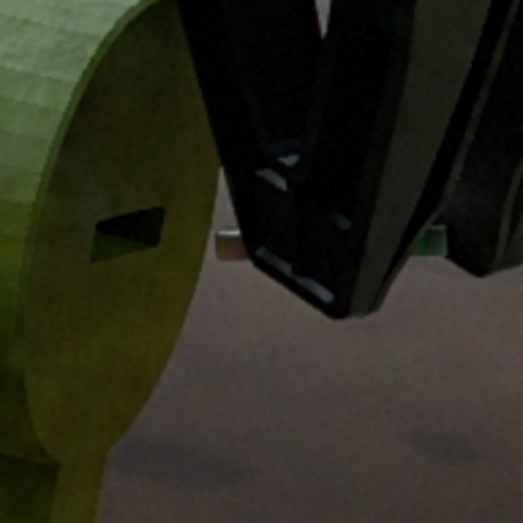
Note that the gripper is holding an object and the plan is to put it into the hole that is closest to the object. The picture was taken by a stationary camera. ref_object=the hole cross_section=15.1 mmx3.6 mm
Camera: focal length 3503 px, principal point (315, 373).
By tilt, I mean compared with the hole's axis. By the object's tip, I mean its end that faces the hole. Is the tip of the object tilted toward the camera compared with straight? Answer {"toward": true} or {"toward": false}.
{"toward": false}

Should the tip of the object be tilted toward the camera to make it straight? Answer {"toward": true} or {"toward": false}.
{"toward": true}

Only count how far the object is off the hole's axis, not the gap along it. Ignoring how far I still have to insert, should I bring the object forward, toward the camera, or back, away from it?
I should bring it forward.

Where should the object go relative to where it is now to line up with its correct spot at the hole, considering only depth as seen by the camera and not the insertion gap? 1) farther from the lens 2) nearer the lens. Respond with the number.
2

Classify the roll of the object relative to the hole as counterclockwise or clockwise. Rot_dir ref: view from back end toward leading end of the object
Counterclockwise

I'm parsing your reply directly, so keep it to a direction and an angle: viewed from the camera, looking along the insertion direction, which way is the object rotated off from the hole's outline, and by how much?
counterclockwise 6°
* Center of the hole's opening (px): (128, 233)
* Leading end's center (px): (219, 243)
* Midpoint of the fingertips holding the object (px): (370, 240)
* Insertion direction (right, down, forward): [-0.93, -0.24, 0.29]

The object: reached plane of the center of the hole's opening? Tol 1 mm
No
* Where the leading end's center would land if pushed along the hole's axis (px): (138, 223)
